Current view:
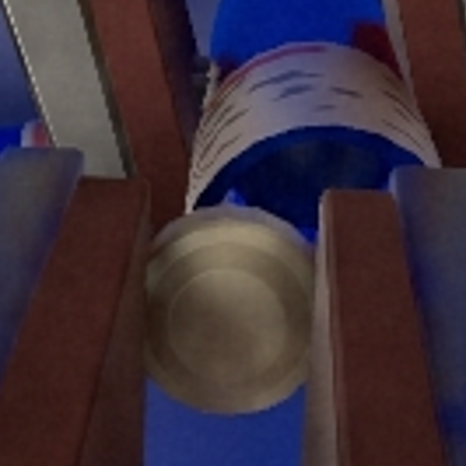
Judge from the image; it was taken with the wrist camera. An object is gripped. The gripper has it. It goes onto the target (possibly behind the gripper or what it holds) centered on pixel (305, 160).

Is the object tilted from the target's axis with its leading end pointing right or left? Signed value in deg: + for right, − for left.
0
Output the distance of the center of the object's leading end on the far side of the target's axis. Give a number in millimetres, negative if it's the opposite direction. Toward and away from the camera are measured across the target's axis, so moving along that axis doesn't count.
0
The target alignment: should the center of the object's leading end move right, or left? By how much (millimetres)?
right, 4 mm
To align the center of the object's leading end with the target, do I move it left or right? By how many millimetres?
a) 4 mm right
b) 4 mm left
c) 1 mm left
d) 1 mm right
a
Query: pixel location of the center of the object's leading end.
(230, 300)
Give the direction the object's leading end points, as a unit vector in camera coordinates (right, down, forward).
[0.05, -0.44, 0.90]
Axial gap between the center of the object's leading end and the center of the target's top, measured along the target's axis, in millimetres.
23 mm
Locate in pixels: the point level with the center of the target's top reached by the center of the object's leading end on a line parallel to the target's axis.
(239, 153)
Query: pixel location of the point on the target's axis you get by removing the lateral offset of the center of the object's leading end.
(314, 309)
